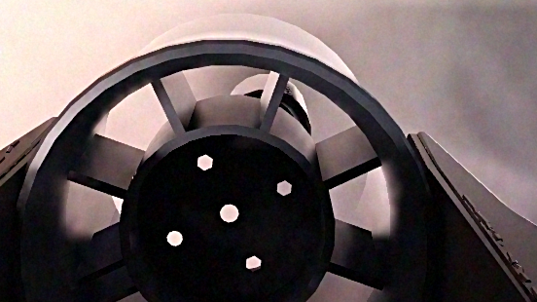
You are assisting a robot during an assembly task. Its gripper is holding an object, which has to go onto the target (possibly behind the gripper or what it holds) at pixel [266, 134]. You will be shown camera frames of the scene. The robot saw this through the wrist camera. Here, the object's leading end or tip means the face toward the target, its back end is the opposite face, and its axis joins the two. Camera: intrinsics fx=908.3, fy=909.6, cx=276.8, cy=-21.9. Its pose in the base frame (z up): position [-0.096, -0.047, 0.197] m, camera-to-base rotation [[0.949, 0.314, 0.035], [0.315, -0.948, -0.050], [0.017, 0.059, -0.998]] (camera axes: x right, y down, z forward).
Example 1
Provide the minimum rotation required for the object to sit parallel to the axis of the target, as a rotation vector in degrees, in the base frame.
[-1, 0, 0]

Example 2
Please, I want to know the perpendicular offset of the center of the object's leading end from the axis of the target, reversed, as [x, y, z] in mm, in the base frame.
[4.9, 2.9, 0.0]

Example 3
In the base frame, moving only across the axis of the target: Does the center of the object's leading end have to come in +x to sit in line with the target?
yes

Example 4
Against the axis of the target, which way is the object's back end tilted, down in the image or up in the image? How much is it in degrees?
1° down

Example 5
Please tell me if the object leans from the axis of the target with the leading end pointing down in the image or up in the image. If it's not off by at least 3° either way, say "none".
none

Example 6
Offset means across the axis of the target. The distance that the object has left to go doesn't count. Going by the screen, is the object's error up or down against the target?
The error is down on the screen.

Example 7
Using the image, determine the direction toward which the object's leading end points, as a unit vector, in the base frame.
[0.00, 0.02, -1.00]

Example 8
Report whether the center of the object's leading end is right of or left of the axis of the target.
left

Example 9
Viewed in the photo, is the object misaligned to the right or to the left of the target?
Left

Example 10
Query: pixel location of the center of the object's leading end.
(236, 152)

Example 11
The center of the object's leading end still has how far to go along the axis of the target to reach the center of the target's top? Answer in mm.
Unclear when looking along the axis: roughly 1 to 20 mm. A side view would settle it.

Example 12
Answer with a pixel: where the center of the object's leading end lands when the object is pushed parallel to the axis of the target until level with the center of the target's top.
(238, 141)
